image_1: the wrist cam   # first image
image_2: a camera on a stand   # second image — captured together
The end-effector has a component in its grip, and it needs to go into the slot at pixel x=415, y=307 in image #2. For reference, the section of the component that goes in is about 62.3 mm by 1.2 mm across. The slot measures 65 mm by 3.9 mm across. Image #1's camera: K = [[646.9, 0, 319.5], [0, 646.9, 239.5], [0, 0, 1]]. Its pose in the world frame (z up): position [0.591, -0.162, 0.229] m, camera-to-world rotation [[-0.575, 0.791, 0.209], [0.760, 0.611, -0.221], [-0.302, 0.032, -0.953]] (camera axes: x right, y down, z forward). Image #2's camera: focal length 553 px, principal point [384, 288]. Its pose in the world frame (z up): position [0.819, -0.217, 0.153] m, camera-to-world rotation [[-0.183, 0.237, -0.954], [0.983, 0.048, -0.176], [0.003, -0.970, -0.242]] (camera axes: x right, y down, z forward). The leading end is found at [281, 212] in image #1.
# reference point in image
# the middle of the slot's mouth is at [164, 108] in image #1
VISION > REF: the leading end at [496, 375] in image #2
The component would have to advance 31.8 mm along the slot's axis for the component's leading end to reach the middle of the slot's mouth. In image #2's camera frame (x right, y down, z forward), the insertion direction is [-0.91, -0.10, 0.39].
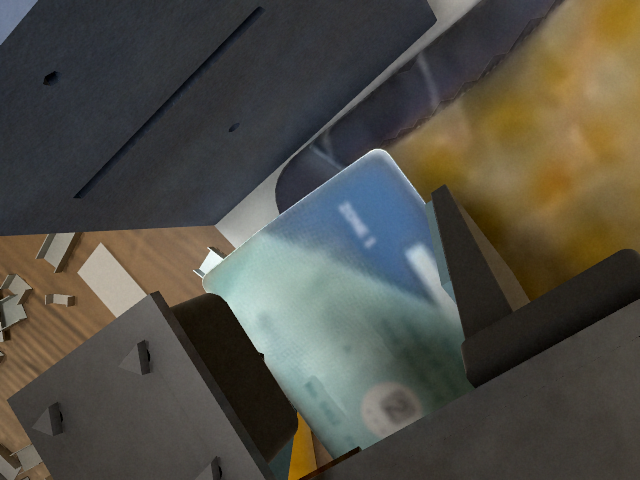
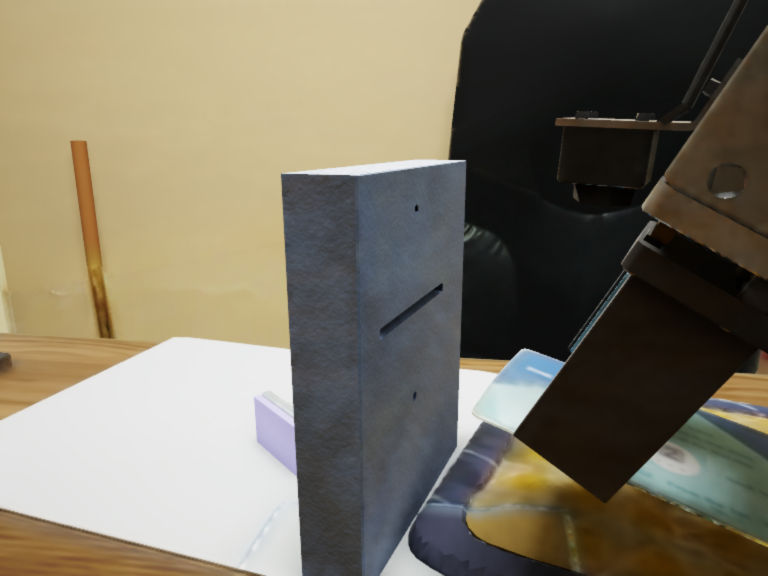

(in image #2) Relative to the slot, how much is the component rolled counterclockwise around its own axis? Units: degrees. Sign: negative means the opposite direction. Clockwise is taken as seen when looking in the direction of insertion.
1
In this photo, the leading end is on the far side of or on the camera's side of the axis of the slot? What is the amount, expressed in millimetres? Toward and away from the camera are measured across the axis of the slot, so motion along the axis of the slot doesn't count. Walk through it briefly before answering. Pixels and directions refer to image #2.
Image #2: leading end at [496, 375], slot at [415, 307]
Image #1: leading end at [281, 212], slot at [164, 108]
Let g be the gap along the axis, d the offset away from image #2's camera, and s the offset downward in image #2
s ≈ 20.7 mm
In image #2 it looks 32.4 mm out along the axis: 0.94 g + 0.34 d - 0.02 s = 32.4
In image #1 it looks 7.9 mm across the axis (right is positive): 1.0 d - 0.02 s = 7.9
Solving: g = 31.9 mm, d = 8.3 mm
Final answer: 8.3 mm to the far side
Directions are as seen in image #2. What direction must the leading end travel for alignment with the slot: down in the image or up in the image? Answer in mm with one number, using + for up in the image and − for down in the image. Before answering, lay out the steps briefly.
Leading end at [496, 375], slot at [415, 307]
Gap along the axis ≈ 31.8 mm
Pushed straight in, it lands at [415, 362]
Its miss has a component of 54.3 px down in the image
Scale that way ≈ 2.63 px/mm
Offset = 54.3 / 2.63 = 20.6 mm
Final answer: 20.6
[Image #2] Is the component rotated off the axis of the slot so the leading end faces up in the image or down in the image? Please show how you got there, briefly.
Leading end at [496, 375]
50 mm back along its center line: [640, 432]
If it were straight, that would be at [647, 400]
The difference has a component of 33.0 px down in the image
At about 3.07 px/mm, that's 33.0 / 3.07 = 10.7 mm
Its back end leans asin(10.7 / 50) = 12° that way, so its leading end points up in the image
Final answer: up
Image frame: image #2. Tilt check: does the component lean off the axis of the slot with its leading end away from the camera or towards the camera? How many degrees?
0°
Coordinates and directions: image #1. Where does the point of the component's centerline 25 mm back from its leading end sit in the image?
[339, 290]
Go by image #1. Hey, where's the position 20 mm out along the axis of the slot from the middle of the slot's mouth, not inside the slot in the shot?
[213, 174]
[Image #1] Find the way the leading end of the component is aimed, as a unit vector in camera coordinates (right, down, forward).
[-0.59, -0.80, -0.05]
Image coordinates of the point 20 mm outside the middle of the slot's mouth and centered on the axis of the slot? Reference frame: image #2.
[467, 313]
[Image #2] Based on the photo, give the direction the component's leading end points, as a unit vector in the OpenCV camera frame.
[-0.86, -0.31, 0.40]
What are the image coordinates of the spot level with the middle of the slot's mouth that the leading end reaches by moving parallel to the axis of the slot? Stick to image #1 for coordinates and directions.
[210, 120]
